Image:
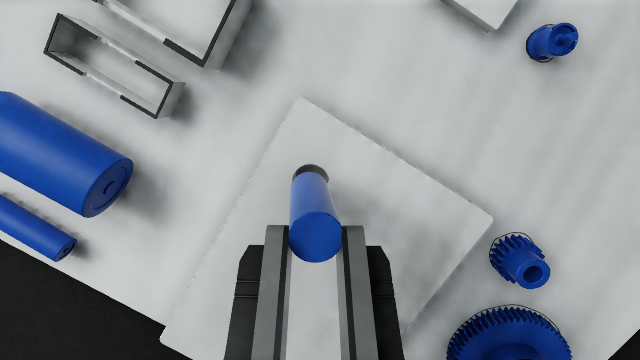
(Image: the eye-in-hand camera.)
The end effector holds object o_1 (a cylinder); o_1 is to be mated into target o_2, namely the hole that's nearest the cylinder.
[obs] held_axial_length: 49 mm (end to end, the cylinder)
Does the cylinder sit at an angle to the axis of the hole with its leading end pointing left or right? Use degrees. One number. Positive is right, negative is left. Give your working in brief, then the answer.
Leading end at [309, 189]
30 mm back along its center line: [312, 214]
If it were straight, that would be at [302, 214]
The difference has a component of 9.9 px right
At about 2.94 px/mm, that's 9.9 / 2.94 = 3.4 mm
Its rear end leans asin(3.4 / 30) = 7° that way, so its leading end points left
Answer: -7

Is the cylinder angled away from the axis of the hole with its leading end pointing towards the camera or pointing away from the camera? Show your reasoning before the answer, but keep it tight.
Leading end at [309, 189]
30 mm back along its center line: [312, 214]
If it were straight, that would be at [302, 214]
The difference has a component of 2.5 px towards the camera
At about 2.76 px/mm, that's 2.5 / 2.76 = 0.9 mm
Its rear end leans asin(0.9 / 30) = 2° that way, so its leading end points away from the camera
Answer: away

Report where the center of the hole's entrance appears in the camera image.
[310, 182]

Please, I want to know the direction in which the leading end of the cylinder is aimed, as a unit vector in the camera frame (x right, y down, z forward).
[-0.07, -0.25, 0.96]

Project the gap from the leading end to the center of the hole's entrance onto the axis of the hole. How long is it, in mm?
12.1 mm

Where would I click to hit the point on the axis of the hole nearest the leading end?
[308, 189]

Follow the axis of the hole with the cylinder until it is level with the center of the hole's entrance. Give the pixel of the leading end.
[311, 182]
